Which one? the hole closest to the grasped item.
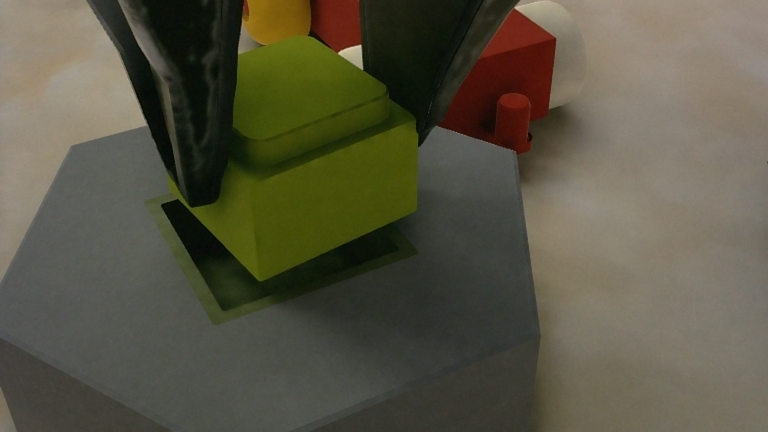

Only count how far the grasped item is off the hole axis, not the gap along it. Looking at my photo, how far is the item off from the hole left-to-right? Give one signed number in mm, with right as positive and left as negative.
+3.0 mm
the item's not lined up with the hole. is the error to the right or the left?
to the right
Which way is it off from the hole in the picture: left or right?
Right
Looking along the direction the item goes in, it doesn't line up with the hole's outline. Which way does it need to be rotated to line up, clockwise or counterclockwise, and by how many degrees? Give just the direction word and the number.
clockwise 8
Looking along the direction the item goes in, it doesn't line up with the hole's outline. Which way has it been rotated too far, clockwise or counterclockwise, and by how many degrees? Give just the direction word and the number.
counterclockwise 8
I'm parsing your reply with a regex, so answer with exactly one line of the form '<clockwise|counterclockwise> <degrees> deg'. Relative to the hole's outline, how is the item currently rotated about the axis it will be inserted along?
counterclockwise 8 deg
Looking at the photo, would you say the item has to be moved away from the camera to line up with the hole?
No
